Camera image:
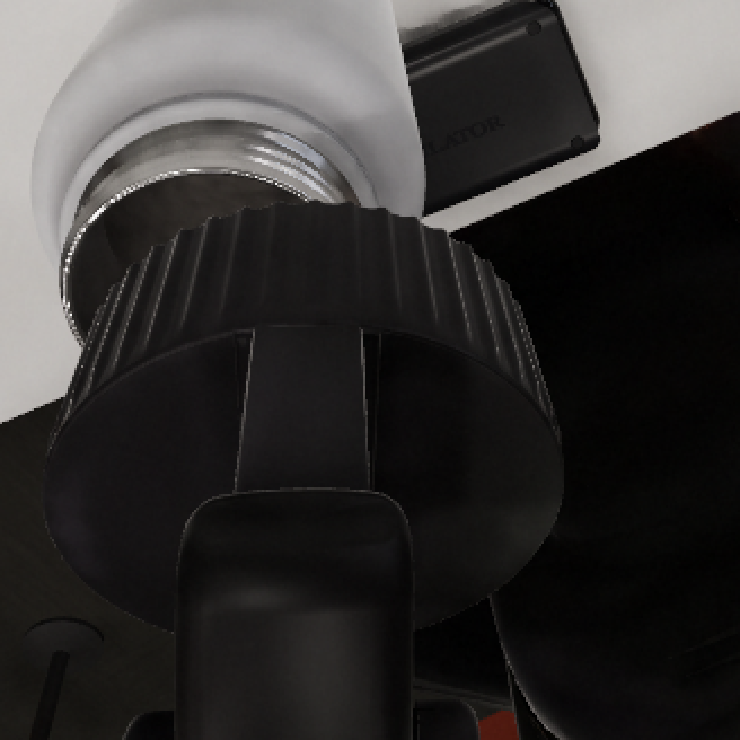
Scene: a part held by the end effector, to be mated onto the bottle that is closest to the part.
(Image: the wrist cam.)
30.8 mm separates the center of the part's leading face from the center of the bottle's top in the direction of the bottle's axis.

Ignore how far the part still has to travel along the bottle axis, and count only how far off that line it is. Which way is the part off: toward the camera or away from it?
Toward the camera, 12.5 mm.
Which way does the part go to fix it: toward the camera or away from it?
Away from the camera, 12.5 mm.
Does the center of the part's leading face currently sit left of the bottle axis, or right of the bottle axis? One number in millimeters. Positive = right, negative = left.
18.0
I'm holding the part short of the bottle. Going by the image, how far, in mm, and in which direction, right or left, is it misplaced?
18.0 mm, right
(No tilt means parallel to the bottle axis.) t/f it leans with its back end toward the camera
false
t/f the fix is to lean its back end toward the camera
true
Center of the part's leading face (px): [312, 370]
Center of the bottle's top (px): [213, 297]
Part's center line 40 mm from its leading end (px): [305, 663]
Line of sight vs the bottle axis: 39 degrees
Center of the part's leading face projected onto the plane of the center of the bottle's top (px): [314, 249]
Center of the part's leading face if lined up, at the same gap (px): [190, 426]
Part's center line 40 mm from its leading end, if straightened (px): [307, 638]
